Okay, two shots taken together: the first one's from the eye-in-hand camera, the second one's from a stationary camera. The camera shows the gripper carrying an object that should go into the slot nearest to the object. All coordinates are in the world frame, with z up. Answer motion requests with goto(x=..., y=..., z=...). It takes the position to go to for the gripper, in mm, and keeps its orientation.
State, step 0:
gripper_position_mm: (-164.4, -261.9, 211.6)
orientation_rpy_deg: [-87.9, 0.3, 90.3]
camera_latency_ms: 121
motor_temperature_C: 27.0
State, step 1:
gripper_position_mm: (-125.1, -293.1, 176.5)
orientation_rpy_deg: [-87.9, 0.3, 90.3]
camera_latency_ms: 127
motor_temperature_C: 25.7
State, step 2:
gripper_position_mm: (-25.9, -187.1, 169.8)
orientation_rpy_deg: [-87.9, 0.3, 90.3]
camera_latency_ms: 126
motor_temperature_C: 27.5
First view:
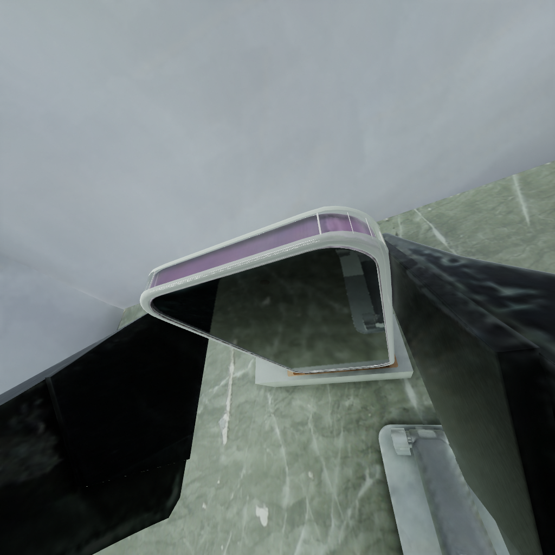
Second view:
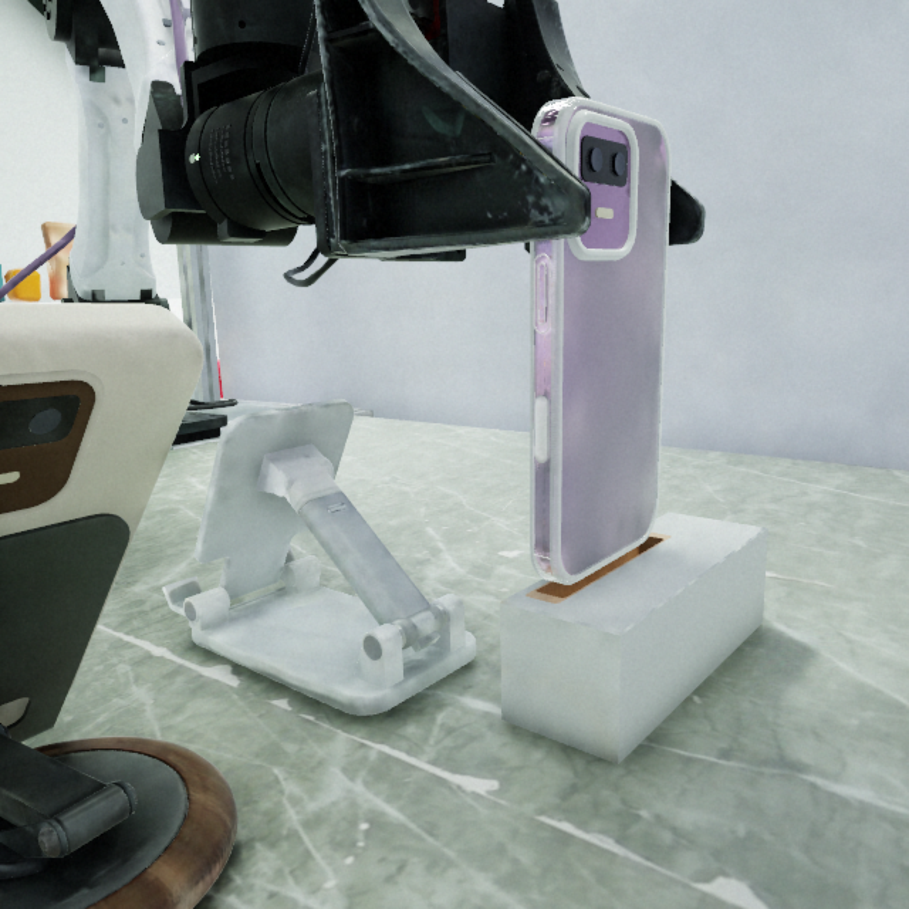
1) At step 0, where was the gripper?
(-164.4, -261.9, 211.6)
